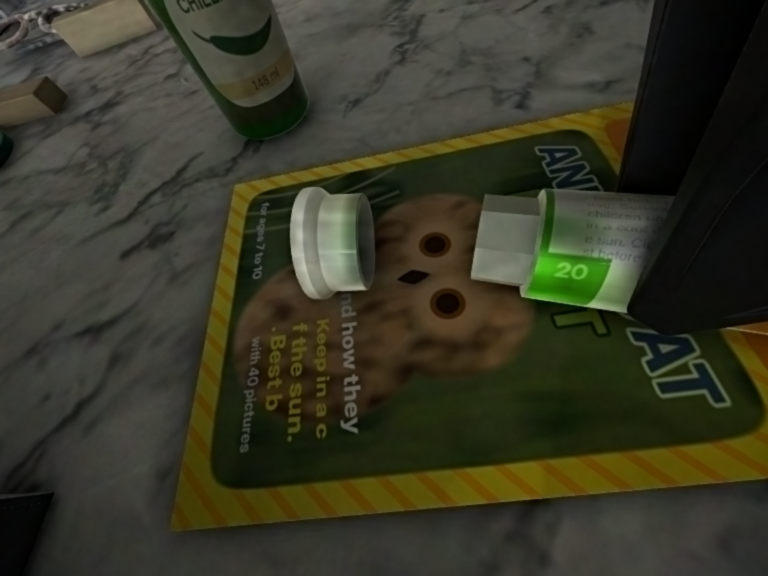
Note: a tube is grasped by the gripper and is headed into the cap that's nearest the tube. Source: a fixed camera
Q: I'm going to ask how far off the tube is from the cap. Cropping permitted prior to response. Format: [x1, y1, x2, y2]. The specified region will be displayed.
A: [310, 40, 700, 430]
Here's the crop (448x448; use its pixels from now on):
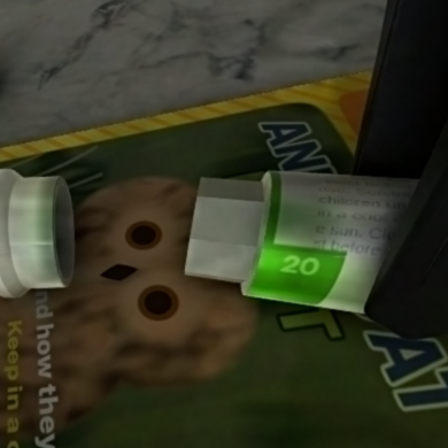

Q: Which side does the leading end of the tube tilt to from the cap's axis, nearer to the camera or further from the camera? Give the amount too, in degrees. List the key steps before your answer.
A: If it were straight, the tube would be seen about 99° from end-on
It's seen about 89° from end-on
Its back end leans 99 - 89 = 10° nearer to the camera, so its leading end points further from the camera
Final answer: Further, 10°

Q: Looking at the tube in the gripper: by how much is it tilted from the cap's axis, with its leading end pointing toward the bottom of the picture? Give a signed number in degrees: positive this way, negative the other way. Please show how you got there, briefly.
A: Leading end at (192, 228)
30 mm back along its center line: (332, 243)
If it were straight, that would be at (325, 223)
The difference has a component of 19.9 px toward the bottom of the picture
At about 4.47 px/mm, that's 19.9 / 4.47 = 4.5 mm
Its back end leans asin(4.5 / 30) = 9° that way, so its leading end points toward the top of the picture
Final answer: -9

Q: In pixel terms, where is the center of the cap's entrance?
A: (65, 232)

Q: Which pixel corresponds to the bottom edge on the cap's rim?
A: (67, 280)

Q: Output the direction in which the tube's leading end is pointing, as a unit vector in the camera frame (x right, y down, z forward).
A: [-0.94, -0.16, 0.29]
